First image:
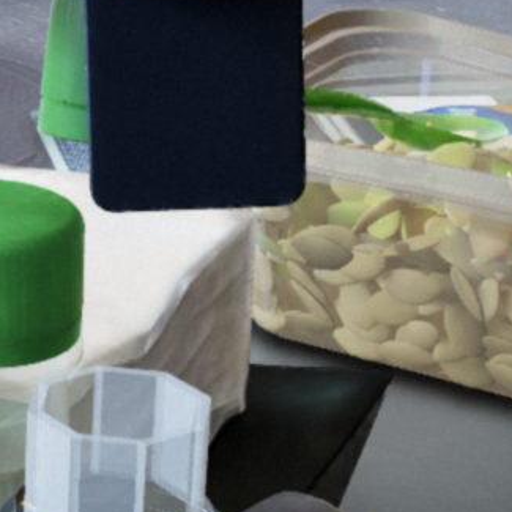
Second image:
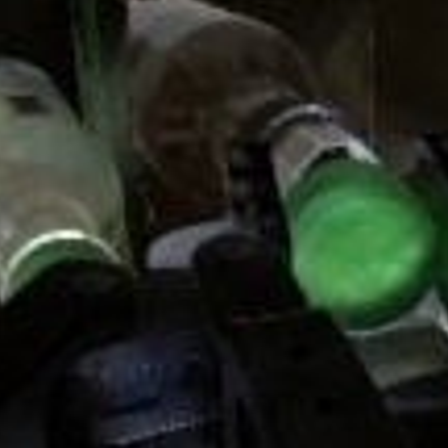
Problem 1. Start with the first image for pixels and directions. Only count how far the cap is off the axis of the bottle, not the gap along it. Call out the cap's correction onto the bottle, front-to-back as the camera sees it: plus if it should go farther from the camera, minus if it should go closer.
-10.0 mm
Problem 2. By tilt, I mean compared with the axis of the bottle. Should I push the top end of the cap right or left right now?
Left
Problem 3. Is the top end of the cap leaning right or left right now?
Right
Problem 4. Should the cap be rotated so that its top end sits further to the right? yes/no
no
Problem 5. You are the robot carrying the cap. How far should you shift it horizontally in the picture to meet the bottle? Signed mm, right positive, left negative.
-2.3 mm
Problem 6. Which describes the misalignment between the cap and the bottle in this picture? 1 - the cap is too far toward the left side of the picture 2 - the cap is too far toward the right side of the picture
2
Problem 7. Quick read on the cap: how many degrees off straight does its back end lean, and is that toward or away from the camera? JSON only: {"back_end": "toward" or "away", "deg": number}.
{"back_end": "away", "deg": 15}
